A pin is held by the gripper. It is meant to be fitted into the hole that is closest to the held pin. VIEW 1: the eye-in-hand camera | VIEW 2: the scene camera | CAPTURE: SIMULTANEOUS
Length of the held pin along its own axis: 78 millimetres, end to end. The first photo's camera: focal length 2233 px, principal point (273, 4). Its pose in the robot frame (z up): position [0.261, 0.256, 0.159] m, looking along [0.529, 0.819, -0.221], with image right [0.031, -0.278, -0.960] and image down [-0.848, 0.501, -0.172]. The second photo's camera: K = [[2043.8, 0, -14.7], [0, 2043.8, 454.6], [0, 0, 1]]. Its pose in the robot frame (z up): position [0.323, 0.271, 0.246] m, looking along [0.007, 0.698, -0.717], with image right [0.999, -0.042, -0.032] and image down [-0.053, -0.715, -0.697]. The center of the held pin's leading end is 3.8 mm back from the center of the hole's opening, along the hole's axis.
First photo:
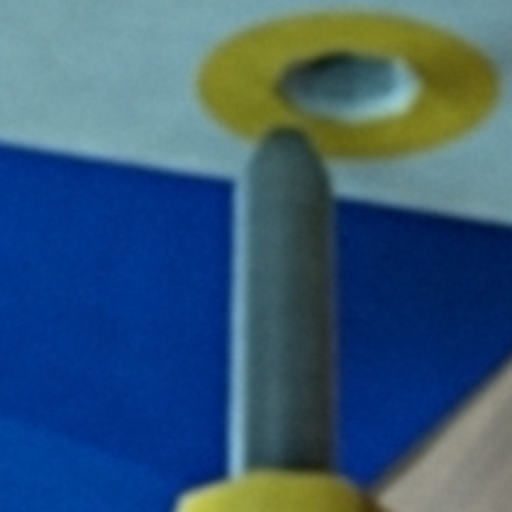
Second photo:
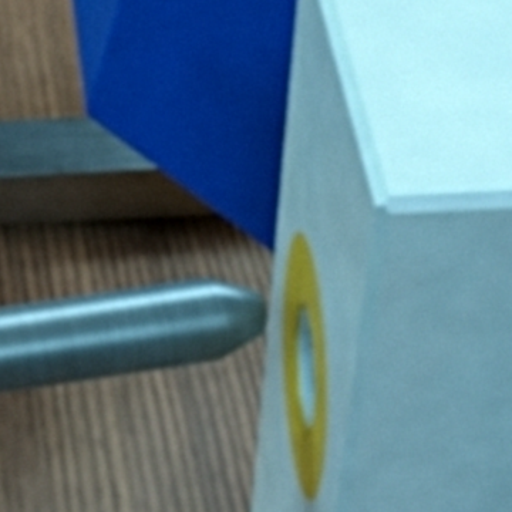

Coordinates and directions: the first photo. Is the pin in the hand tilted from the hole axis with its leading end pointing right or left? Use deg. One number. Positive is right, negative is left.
-1.4
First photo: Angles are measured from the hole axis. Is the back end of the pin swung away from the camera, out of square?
No
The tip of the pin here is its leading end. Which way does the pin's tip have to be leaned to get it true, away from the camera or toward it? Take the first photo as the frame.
Toward
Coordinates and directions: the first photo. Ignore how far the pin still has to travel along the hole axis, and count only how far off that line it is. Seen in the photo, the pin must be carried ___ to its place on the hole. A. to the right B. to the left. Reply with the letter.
A
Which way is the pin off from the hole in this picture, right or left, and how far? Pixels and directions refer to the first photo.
Left, 5.2 mm
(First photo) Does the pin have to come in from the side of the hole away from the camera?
Yes
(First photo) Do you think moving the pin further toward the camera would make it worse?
No
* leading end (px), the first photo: (285, 138)
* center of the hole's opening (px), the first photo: (347, 90)
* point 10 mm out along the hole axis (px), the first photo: (345, 195)
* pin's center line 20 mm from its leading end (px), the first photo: (285, 339)
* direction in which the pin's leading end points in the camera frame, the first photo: [0.01, -0.75, 0.66]
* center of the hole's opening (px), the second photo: (303, 366)
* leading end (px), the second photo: (262, 312)
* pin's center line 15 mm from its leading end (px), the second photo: (110, 334)
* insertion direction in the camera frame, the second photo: [1.00, -0.05, 0.01]
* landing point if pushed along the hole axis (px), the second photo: (302, 310)
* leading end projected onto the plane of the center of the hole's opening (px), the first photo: (286, 98)
